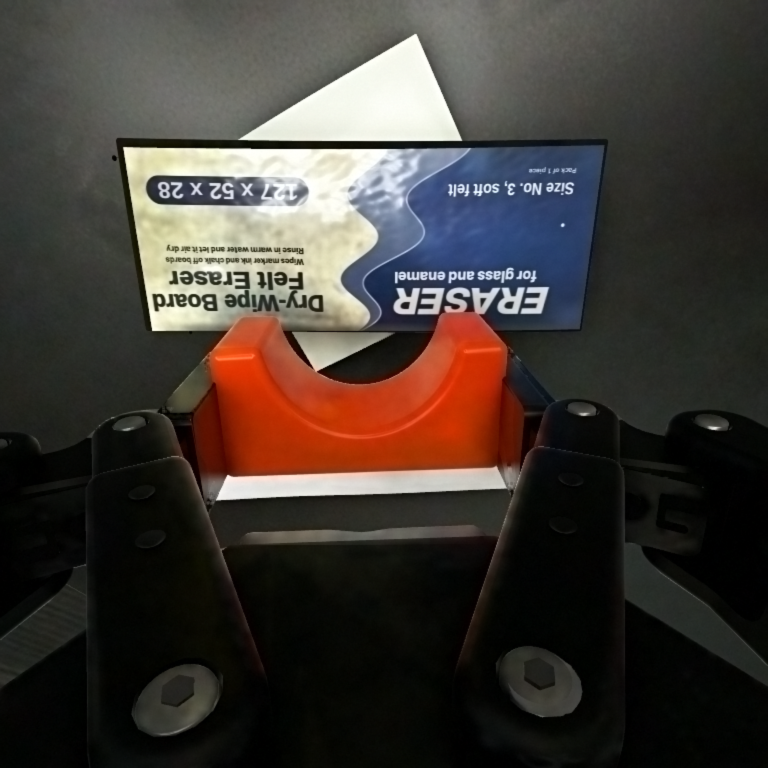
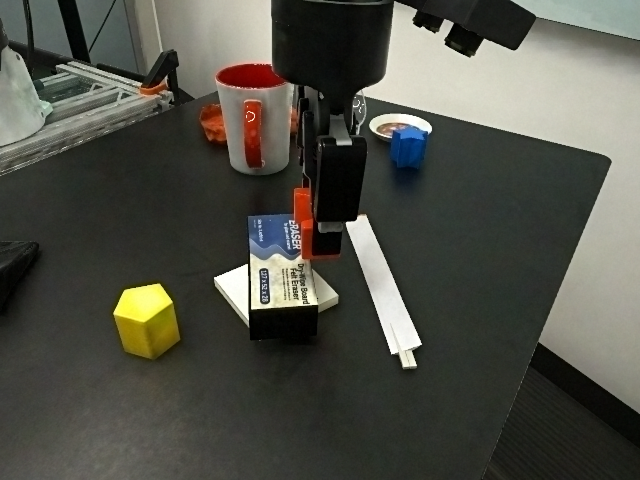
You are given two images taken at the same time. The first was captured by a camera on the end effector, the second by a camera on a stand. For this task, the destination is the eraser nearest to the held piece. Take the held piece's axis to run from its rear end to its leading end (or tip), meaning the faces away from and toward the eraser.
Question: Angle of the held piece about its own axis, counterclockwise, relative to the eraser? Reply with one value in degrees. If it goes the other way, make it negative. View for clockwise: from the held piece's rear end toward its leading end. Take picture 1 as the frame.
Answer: 1
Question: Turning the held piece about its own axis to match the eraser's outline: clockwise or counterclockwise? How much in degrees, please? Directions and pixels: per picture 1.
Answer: 1° clockwise
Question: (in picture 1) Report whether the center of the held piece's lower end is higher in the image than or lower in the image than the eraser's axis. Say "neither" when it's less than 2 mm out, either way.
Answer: Lower
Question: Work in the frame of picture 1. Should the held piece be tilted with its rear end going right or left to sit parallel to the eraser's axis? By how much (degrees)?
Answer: 1° left
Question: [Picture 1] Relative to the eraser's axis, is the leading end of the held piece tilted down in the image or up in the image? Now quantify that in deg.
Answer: 1° up
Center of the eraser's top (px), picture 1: (362, 242)
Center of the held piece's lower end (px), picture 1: (361, 367)
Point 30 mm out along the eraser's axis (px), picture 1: (361, 256)
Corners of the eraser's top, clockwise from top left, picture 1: (109, 138), (608, 140), (581, 332), (141, 334)
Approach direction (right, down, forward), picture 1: [-0.03, -0.35, 0.94]
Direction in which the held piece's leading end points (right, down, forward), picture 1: [-0.05, -0.36, 0.93]
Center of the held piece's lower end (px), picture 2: (315, 237)
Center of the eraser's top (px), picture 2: (278, 256)
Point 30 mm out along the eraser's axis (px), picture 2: (277, 226)
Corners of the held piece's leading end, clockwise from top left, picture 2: (293, 217), (327, 216), (340, 258), (301, 260)
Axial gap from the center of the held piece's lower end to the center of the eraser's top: 1.8 cm
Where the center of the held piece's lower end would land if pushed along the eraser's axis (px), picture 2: (315, 254)
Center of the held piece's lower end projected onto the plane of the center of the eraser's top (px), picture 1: (361, 348)
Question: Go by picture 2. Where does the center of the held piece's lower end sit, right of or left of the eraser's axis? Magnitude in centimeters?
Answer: 3.0 cm right
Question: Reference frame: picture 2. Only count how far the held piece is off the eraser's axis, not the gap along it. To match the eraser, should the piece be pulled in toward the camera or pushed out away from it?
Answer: Pulled in
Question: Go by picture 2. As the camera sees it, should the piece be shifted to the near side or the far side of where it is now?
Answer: the near side
